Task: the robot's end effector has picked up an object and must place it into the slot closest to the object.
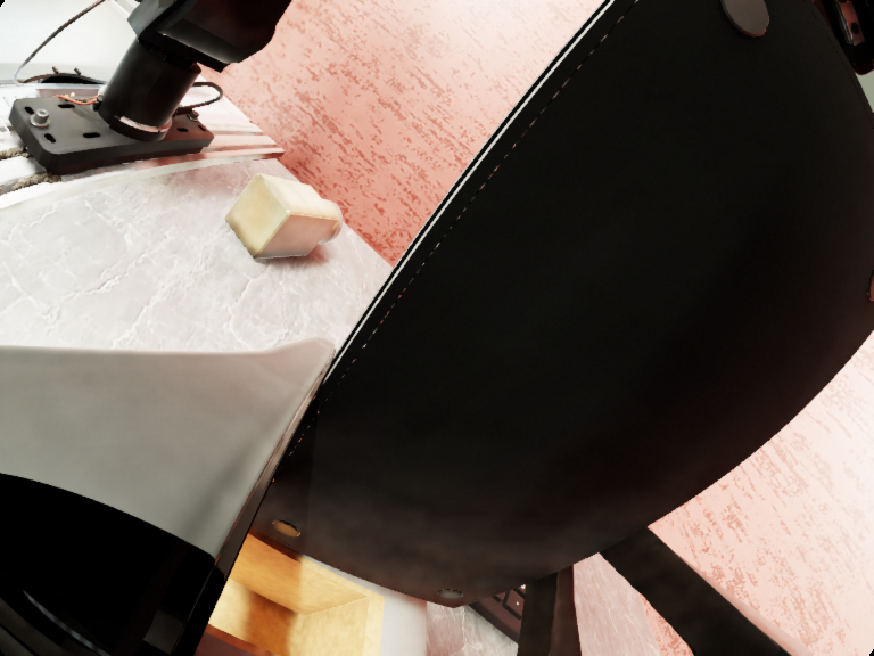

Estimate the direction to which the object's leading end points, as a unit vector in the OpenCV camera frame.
[-0.57, 0.68, 0.47]
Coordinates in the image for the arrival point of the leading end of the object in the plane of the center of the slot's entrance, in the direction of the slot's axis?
x=343, y=547
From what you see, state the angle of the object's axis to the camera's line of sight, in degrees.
32°
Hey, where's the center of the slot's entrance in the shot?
x=255, y=590
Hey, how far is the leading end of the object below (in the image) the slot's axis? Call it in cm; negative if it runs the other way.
-0.1
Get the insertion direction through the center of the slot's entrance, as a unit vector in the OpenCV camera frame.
[-0.72, 0.63, 0.29]
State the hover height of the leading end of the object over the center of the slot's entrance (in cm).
1.0 cm
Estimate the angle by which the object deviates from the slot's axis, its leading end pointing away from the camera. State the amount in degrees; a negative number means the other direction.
14
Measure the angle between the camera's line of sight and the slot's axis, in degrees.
27°
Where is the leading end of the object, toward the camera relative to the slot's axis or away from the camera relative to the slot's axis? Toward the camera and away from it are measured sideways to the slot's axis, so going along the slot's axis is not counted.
Away
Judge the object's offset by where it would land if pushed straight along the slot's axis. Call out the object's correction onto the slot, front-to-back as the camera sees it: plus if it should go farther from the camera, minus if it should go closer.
-34 mm
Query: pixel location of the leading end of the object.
x=364, y=537
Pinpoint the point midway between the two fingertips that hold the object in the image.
x=452, y=441
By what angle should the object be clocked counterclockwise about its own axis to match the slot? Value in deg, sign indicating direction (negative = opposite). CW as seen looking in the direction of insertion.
1
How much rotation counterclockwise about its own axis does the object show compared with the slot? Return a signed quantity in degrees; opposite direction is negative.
-1
